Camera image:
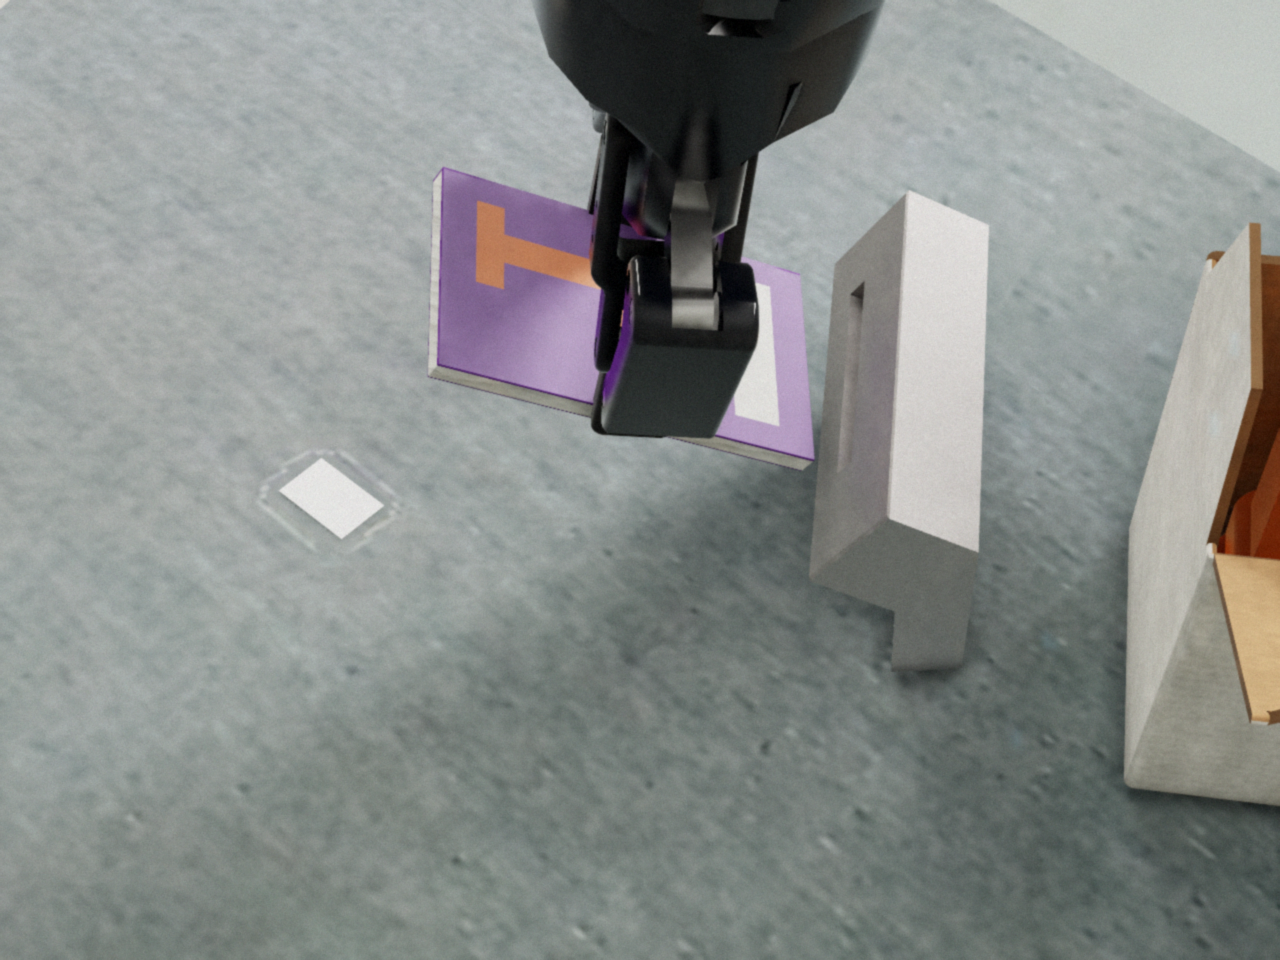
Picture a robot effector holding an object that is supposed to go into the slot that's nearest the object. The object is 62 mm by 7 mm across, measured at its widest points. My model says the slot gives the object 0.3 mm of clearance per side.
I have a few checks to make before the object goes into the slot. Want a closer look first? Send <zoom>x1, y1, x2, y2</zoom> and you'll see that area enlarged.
<zoom>350, 80, 950, 680</zoom>
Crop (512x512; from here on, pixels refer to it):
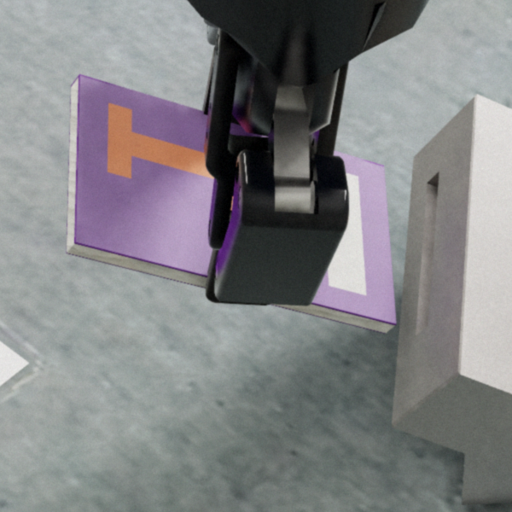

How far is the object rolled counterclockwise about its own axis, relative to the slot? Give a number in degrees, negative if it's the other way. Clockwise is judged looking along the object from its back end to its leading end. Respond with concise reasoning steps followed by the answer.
Across its leading end, its midline runs from (379, 170) to (391, 329)
Matched to the slot, that would run from (379, 169) to (390, 330)
So it's rolled about 1° counterclockwise
=> 1

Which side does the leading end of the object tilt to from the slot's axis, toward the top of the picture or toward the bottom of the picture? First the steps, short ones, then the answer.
Leading end at (384, 247)
50 mm back along its center line: (252, 211)
If it were straight, that would be at (250, 194)
The difference has a component of 14.9 px toward the bottom of the picture
At about 3.14 px/mm, that's 14.9 / 3.14 = 4.7 mm
Its back end leans asin(4.7 / 50) = 5° that way, so its leading end points toward the top of the picture
=> Up

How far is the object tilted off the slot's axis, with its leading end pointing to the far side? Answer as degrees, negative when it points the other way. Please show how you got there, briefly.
Leading end at (384, 247)
50 mm back along its center line: (252, 211)
If it were straight, that would be at (250, 194)
The difference has a component of 5.8 px to the near side
At about 0.93 px/mm, that's 5.8 / 0.93 = 6.2 mm
Its back end leans asin(6.2 / 50) = 7° that way, so its leading end points to the far side
=> 7
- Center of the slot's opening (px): (427, 251)
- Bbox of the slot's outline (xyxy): [415, 171, 439, 335]
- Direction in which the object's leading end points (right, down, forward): [0.88, 0.21, 0.43]
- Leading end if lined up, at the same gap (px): (392, 237)
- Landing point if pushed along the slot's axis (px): (419, 261)
